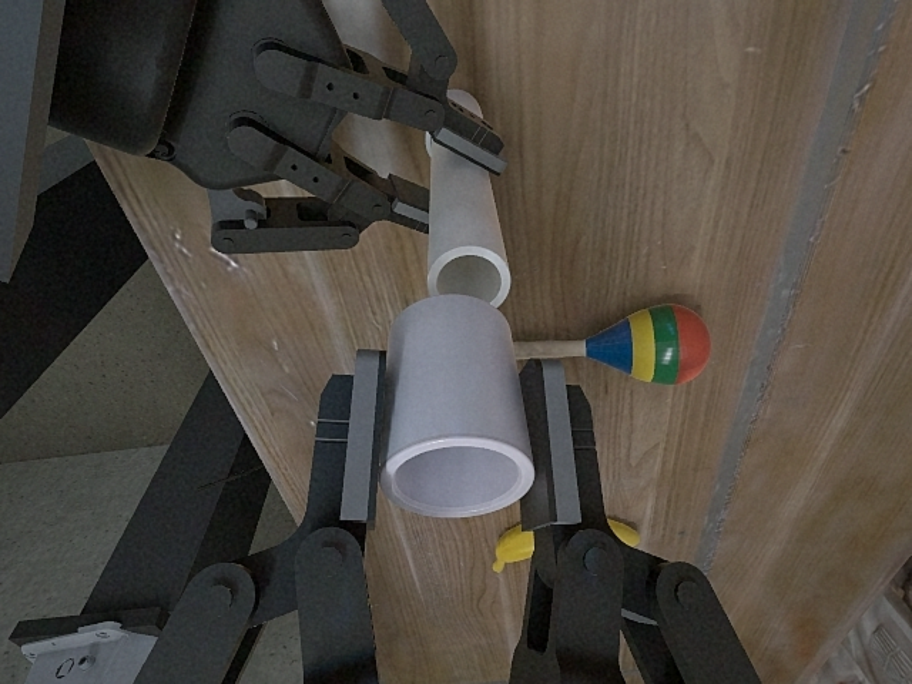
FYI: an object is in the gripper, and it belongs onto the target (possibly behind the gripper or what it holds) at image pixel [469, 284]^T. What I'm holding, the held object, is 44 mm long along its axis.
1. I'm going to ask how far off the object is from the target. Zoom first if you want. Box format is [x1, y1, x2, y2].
[280, 180, 630, 530]
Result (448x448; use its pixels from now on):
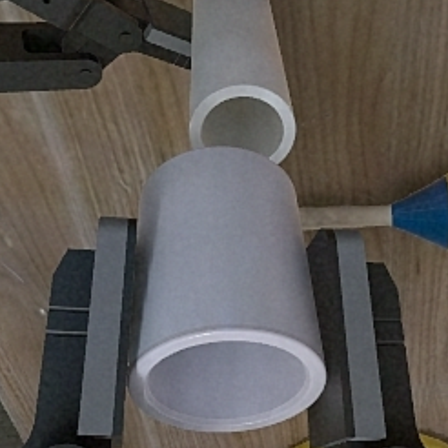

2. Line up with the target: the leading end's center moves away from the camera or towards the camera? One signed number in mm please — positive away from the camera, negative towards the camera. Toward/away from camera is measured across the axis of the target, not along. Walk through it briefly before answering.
Leading end at [217, 204], target at [242, 133]
Gap along the axis ≈ 28.0 mm
Pushed straight on, it lands at [215, 136]
Its miss has a component of 1.3 px away from the camera
Scale that way ≈ 3.42 px/mm
Offset = 1.3 / 3.42 = 0.4 mm
So: -0.4

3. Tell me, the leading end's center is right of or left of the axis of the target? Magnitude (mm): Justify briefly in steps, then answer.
Leading end at [217, 204], target at [242, 133]
Gap along the axis ≈ 28.0 mm
Pushed straight on, it lands at [215, 136]
Its miss has a component of 27.4 px left
Scale that way ≈ 3.99 px/mm
Offset = 27.4 / 3.99 = 6.9 mm
So: 6.9 mm left

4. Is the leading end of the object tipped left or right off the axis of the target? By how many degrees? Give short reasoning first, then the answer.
Leading end at [217, 204]
30 mm back along its center line: [223, 320]
If it were straight, that would be at [221, 306]
The difference has a component of 1.2 px right
At about 5.48 px/mm, that's 1.2 / 5.48 = 0.2 mm
Its rear end leans asin(0.2 / 30) = 0° that way
So: 0°

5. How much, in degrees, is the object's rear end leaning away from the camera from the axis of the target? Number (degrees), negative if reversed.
8

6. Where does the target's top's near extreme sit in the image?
[240, 84]

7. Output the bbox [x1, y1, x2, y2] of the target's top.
[189, 85, 295, 176]

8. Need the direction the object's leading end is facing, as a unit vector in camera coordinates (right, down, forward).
[-0.05, -0.71, 0.70]
